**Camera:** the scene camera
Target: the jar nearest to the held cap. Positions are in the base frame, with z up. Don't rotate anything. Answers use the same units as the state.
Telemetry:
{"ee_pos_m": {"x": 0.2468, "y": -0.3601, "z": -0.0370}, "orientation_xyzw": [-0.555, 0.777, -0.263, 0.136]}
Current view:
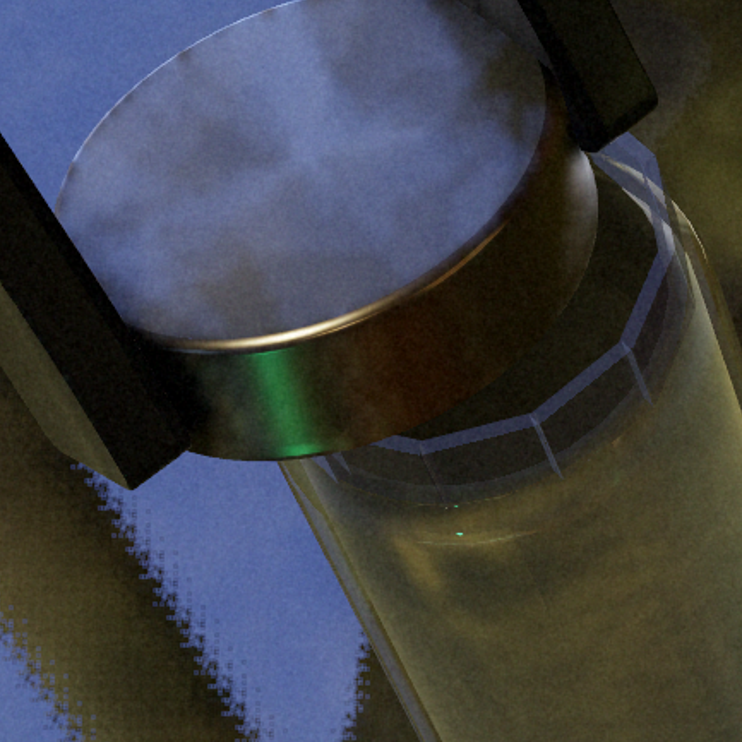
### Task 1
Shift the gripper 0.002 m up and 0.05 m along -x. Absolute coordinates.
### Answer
{"x": 0.1968, "y": -0.3601, "z": -0.0350}

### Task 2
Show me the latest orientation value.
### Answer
[-0.555, 0.777, -0.263, 0.136]
